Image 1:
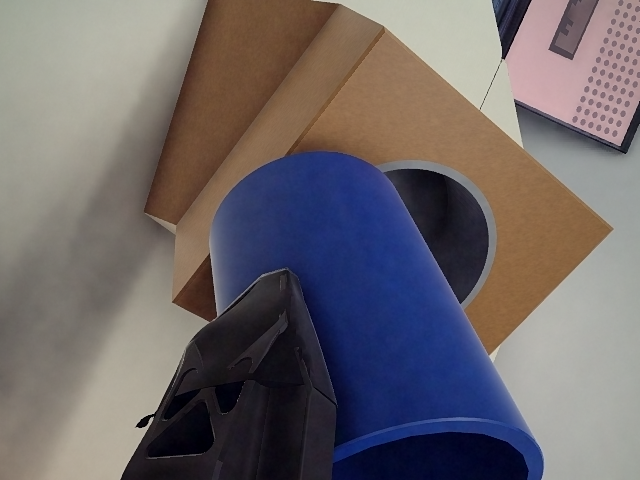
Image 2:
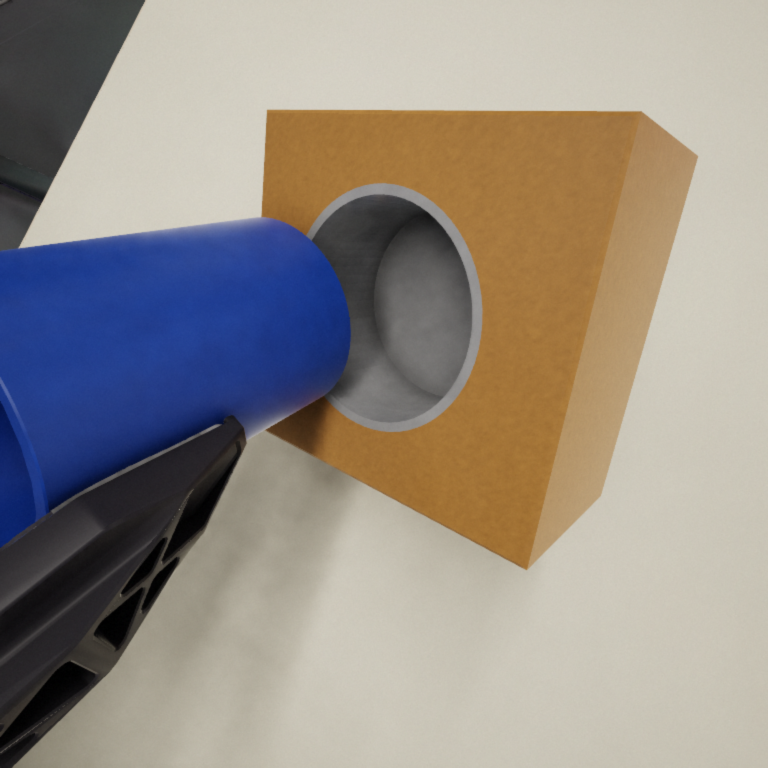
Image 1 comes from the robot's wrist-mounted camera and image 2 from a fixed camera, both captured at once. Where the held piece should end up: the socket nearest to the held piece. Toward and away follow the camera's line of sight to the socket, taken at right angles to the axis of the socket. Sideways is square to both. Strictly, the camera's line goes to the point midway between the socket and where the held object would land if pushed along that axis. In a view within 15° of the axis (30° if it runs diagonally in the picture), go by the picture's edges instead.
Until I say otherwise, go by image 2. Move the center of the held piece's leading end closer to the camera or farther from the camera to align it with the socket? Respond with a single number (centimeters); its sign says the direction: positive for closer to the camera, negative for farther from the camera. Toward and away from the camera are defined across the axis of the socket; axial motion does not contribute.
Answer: 2.92

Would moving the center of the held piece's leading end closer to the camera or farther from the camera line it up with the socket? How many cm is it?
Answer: Closer, 2.92 cm

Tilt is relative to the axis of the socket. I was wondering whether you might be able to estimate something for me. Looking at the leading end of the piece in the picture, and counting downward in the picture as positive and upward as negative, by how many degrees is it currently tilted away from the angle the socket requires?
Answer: -10°

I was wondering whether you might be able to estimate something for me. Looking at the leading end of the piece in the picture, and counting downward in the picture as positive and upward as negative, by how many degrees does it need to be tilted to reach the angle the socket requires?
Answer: +10°

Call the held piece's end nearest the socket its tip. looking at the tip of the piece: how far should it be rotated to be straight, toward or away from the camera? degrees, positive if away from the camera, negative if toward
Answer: -6°

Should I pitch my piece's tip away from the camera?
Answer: No.

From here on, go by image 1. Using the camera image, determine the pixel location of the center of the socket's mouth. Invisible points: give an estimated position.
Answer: (398, 259)

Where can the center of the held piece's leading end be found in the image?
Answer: (308, 237)

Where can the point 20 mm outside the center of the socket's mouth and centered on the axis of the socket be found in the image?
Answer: (421, 297)

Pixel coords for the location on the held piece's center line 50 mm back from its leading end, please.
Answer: (359, 395)

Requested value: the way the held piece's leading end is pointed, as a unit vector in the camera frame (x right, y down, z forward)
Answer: [-0.21, -0.61, 0.76]

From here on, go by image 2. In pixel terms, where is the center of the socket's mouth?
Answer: (373, 312)

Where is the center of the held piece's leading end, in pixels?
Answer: (273, 315)

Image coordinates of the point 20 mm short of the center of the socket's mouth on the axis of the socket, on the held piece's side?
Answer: (312, 319)

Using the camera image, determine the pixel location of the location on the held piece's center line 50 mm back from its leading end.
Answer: (95, 377)

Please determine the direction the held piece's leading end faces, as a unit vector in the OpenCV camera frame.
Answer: [0.52, -0.33, 0.79]

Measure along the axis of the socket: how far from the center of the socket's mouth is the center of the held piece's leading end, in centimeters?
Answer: 0.66 cm

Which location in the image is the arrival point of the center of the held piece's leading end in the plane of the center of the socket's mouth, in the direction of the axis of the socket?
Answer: (292, 313)

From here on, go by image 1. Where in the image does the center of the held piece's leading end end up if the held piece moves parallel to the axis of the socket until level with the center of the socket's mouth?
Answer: (304, 226)

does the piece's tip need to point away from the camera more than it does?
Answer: yes

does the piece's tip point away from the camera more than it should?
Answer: no
